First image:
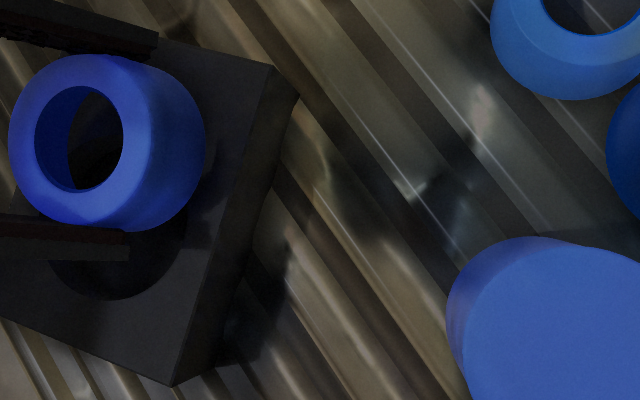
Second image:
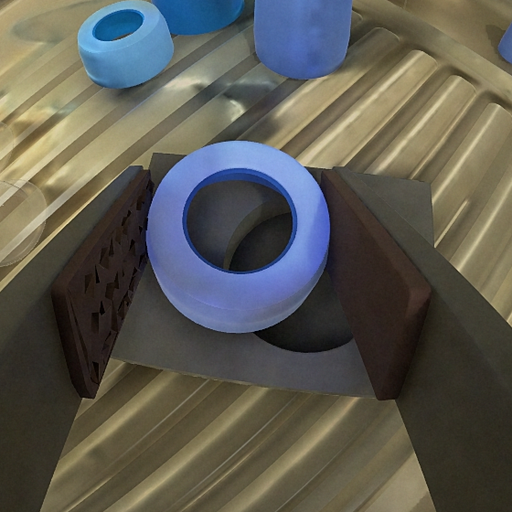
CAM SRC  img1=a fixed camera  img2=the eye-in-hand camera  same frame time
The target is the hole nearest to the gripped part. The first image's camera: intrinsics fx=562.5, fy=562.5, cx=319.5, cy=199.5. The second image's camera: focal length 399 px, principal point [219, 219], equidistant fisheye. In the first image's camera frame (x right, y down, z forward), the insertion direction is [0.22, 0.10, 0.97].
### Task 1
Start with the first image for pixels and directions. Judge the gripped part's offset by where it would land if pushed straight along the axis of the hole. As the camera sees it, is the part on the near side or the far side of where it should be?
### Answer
the near side
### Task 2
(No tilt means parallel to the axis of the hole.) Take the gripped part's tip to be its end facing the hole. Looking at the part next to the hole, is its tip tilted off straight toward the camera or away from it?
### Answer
Its tip is tilted off toward the camera.
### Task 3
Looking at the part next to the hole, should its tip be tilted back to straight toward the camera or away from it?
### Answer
Its tip should be tilted back away from the camera.
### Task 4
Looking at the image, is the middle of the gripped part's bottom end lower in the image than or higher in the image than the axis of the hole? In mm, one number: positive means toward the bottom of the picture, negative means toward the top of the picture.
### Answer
-19.0
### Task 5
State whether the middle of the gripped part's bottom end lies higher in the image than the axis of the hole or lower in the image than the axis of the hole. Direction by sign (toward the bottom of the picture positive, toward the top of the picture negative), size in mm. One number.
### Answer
-19.0
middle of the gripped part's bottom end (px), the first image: [131, 148]
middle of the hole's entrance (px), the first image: [110, 216]
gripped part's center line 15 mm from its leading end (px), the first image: [94, 142]
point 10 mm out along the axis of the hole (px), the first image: [87, 213]
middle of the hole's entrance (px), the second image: [308, 267]
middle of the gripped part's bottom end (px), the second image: [236, 248]
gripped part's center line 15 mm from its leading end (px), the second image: [238, 227]
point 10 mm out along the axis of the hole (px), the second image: [312, 255]
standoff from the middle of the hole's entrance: 3.3 mm
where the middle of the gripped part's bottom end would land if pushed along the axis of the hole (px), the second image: [237, 252]
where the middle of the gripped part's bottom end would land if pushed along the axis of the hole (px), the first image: [138, 150]
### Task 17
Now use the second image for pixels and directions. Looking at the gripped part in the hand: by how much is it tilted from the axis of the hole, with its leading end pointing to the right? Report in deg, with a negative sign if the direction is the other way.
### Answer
-6
